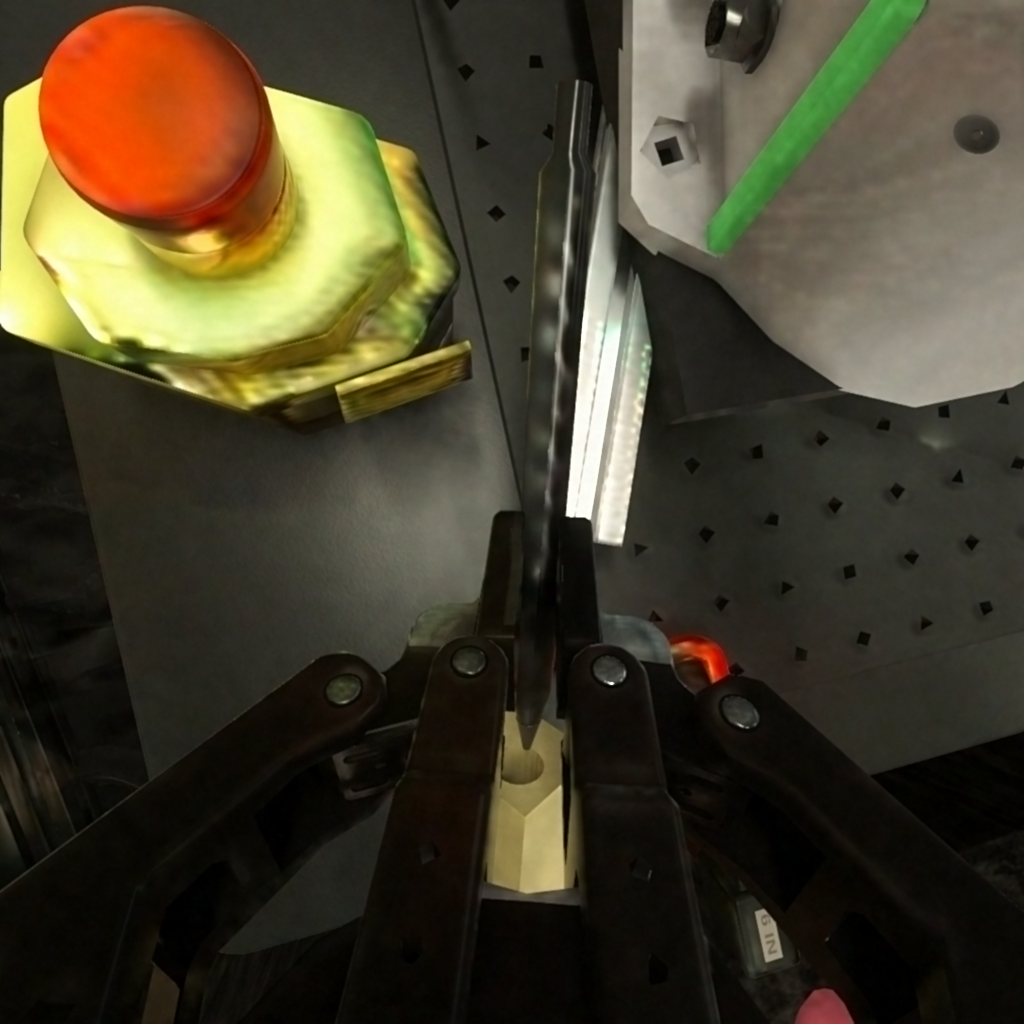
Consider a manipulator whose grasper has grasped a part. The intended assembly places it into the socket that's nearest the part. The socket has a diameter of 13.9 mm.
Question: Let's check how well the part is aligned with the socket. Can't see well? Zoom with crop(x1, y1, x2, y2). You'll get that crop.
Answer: crop(430, 600, 660, 830)
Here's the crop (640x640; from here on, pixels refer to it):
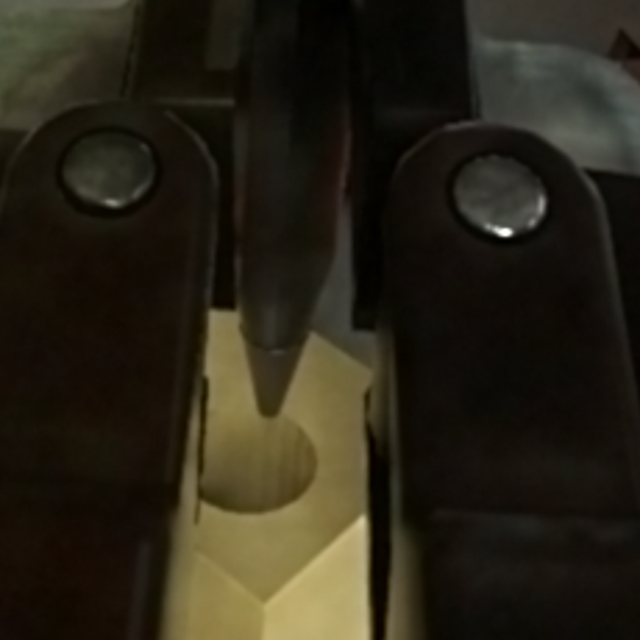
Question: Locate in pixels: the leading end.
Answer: [268, 409]
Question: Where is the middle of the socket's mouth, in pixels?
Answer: [246, 457]
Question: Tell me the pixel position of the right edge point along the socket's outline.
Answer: [317, 464]
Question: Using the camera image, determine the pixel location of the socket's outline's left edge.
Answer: [174, 450]
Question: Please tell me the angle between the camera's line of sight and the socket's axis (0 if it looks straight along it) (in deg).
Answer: 45
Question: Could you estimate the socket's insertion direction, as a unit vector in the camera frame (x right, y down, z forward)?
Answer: [-0.05, 0.92, 0.38]
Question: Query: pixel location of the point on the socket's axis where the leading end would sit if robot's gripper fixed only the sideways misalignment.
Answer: [251, 383]
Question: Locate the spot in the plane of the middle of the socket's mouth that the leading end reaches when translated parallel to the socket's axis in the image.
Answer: [263, 484]
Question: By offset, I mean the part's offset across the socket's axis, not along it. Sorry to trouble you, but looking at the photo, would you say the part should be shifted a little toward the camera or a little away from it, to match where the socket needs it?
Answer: away
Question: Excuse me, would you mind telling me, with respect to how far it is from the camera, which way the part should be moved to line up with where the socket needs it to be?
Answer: Farther from the camera
